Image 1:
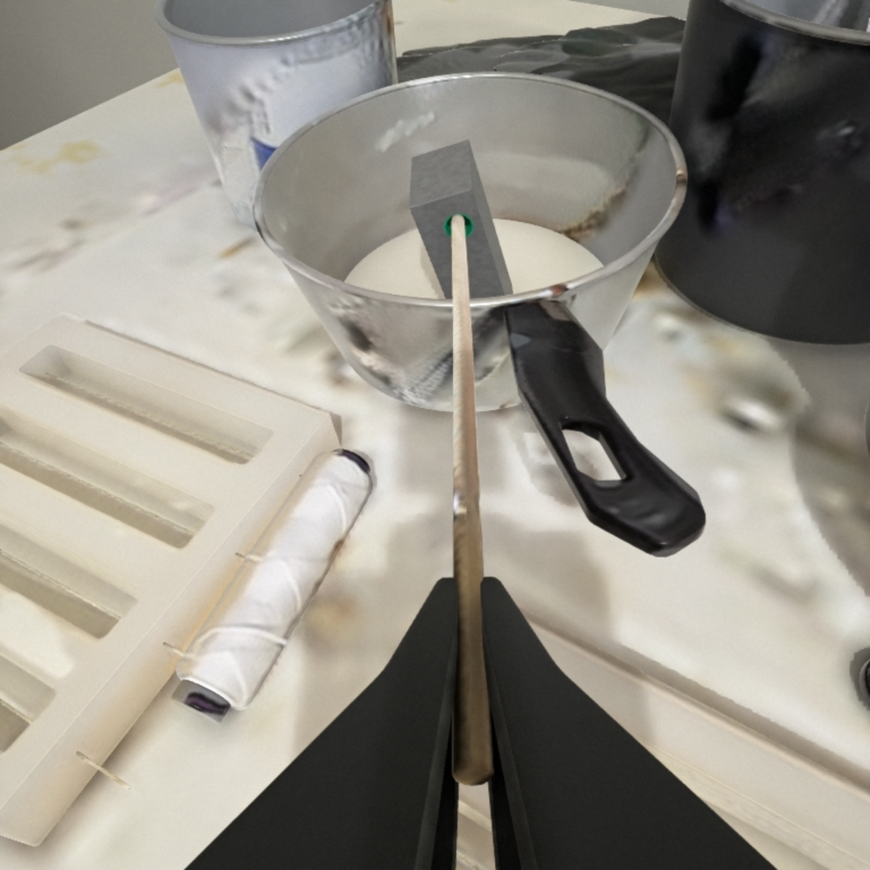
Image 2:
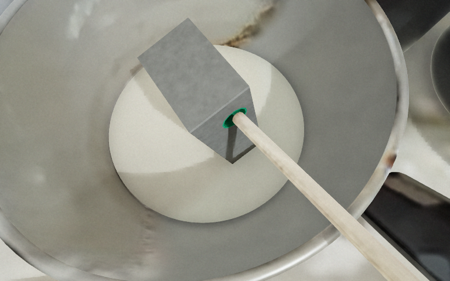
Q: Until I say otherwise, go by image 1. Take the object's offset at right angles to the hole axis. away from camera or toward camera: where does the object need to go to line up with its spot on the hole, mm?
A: away from camera, 4 mm
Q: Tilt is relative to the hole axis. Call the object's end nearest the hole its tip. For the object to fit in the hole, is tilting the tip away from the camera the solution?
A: No
